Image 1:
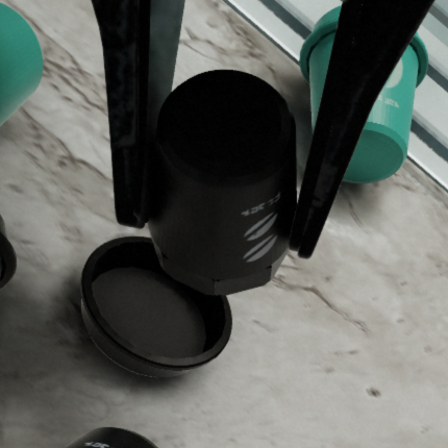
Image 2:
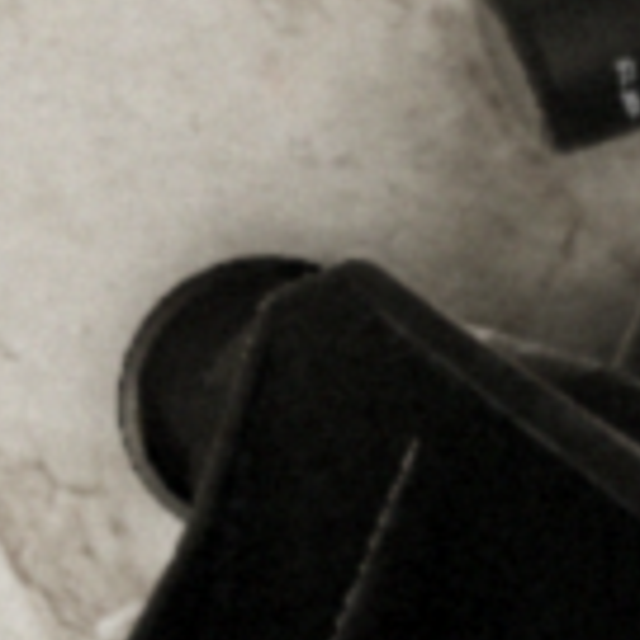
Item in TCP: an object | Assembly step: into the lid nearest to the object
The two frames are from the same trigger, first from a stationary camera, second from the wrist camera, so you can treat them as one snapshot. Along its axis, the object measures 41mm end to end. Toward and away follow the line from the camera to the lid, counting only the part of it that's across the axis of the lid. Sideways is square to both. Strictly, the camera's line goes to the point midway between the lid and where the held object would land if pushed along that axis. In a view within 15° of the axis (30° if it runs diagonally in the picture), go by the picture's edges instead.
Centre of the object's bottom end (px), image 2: [304, 434]
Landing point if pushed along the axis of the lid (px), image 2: [252, 380]
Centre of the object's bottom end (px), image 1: [221, 233]
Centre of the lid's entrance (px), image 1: [159, 298]
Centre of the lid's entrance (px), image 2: [265, 403]
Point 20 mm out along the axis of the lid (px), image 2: [303, 442]
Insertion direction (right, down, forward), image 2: [-0.33, -0.14, 0.93]
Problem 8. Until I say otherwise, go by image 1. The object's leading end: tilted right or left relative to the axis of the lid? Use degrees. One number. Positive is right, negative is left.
15
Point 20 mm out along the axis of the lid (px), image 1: [194, 244]
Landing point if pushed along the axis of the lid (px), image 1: [171, 308]
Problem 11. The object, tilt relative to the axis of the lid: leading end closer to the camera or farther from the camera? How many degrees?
Farther, 22°
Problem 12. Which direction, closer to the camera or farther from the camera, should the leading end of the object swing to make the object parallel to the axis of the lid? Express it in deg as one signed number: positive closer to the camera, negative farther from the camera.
22
